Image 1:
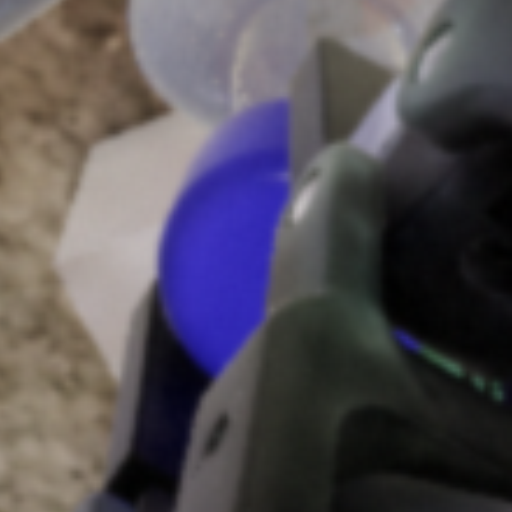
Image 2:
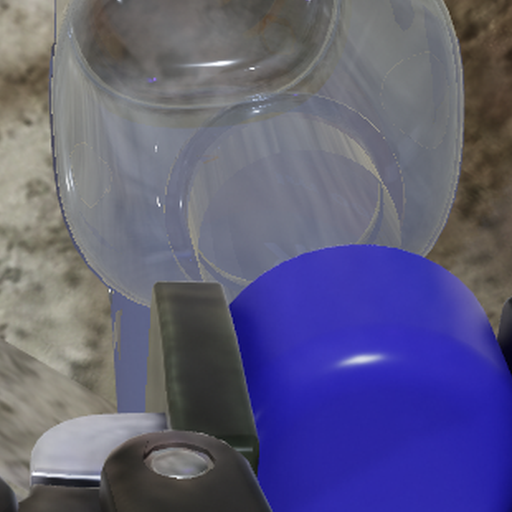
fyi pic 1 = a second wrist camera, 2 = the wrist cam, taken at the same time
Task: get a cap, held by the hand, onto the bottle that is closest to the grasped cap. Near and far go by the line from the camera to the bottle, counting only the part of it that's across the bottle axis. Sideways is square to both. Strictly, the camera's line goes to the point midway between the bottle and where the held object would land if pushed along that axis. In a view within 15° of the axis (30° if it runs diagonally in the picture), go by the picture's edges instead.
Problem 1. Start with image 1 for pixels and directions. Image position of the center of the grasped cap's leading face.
[306, 218]
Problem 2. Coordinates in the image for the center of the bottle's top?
[319, 110]
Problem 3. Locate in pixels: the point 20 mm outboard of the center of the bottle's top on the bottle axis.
[321, 175]
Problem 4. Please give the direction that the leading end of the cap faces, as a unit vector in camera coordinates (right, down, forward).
[0.23, -0.24, 0.94]
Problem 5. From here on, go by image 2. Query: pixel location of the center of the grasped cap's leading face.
[348, 370]
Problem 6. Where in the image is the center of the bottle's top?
[298, 247]
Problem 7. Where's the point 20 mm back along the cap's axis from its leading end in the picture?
[378, 485]
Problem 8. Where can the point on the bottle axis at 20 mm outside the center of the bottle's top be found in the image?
[323, 314]
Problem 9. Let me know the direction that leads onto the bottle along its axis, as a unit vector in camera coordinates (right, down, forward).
[-0.01, -0.35, 0.94]
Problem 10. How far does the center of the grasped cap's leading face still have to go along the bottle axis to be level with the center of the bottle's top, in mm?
31 mm
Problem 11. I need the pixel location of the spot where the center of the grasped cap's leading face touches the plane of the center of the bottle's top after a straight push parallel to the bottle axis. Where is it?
[307, 258]
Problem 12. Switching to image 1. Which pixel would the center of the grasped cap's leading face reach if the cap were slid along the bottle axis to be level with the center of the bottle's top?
[306, 111]
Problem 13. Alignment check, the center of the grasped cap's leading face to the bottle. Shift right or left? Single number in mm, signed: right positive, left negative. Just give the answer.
2
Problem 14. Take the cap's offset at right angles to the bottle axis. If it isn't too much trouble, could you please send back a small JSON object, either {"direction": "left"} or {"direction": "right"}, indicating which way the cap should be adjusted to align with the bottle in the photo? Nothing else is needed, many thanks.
{"direction": "right"}
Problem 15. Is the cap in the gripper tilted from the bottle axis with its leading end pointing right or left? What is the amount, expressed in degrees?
Right, 5 deg
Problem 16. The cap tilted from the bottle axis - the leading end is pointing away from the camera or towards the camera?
Away
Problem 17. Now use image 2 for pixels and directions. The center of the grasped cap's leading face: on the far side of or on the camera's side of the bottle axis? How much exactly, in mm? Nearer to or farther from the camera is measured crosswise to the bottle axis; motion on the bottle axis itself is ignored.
Far side, 2 mm
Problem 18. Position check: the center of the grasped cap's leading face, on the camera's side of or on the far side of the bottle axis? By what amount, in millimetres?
Far side, 2 mm
